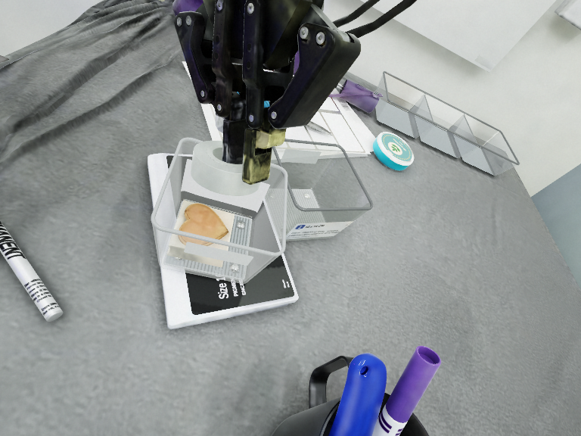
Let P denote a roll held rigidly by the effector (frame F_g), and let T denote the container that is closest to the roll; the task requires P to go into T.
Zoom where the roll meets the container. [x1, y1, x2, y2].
[40, 50, 320, 330]
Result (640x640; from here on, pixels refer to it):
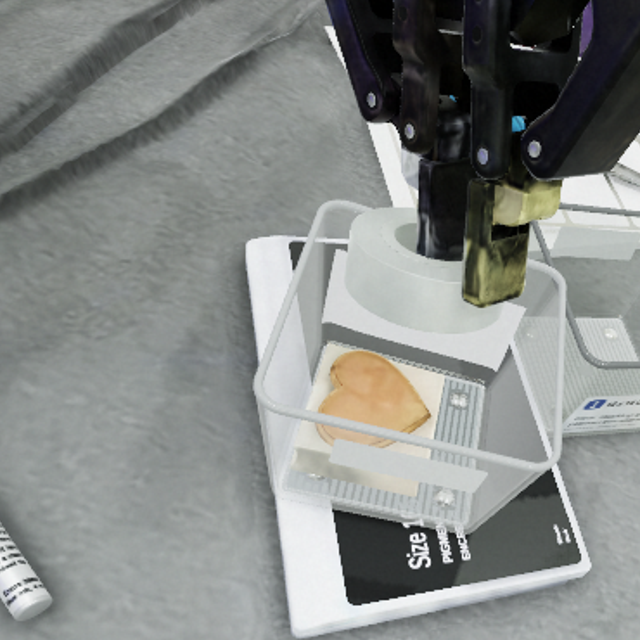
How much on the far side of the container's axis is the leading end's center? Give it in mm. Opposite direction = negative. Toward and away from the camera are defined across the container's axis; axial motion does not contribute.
1.9
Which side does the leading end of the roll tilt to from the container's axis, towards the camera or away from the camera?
Towards
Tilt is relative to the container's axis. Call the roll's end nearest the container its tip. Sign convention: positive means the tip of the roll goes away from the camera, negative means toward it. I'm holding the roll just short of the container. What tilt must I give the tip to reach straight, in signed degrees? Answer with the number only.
17
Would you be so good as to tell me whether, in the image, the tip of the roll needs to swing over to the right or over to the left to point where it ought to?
It needs to swing 7° over to the left.
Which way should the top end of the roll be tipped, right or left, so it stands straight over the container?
It should be tipped right.
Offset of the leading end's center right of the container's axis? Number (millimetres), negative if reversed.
-6.8
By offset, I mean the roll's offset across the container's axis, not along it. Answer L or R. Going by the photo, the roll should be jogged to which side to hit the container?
R
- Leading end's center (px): (425, 291)
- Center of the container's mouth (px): (435, 324)
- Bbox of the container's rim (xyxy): [254, 197, 562, 467]
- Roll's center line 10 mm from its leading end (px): (431, 265)
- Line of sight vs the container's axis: 43 degrees
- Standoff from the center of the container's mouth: 11.8 mm
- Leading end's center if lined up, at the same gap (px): (443, 302)
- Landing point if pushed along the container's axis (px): (418, 313)
